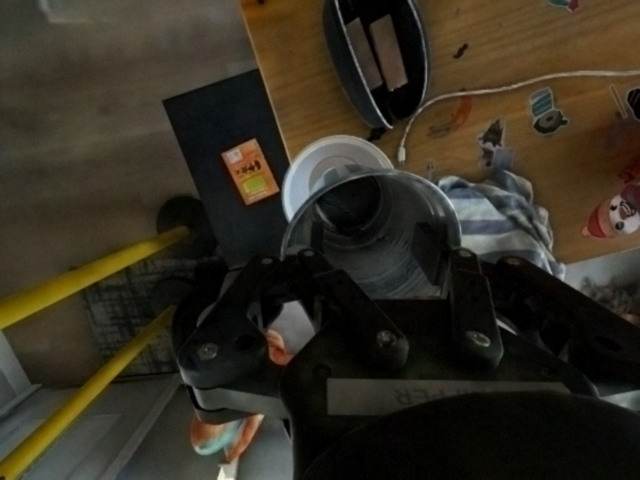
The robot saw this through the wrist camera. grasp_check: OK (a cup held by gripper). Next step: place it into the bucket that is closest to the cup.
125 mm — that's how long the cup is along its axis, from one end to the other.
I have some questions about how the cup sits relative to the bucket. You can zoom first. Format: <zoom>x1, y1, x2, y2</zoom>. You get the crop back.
<zoom>240, 80, 480, 320</zoom>
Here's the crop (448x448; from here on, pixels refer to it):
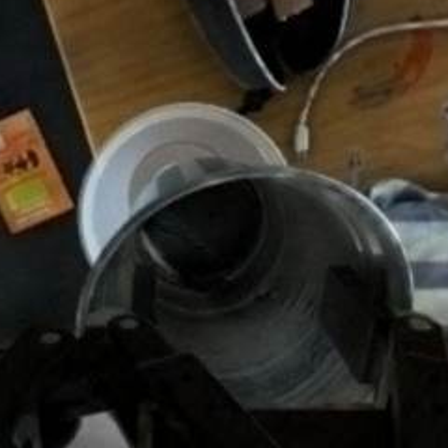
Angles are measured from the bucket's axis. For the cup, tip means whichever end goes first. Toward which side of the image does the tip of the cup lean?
Left
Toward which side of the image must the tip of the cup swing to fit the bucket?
Right
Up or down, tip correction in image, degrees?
Down 8°
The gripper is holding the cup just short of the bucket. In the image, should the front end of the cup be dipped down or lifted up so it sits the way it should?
down
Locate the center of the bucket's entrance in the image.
[186, 220]
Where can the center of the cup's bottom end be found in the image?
[198, 220]
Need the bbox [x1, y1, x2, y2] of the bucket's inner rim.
[83, 109, 291, 318]
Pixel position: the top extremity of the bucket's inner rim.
[188, 109]
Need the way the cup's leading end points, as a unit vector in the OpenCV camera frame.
[-0.01, -0.42, 0.91]
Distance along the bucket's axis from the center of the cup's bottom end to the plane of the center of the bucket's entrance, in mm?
Hard to tell from nearly end-on: probably 0 to 20 mm. A side view would settle it.
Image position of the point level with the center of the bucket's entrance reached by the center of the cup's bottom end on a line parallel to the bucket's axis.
[197, 219]
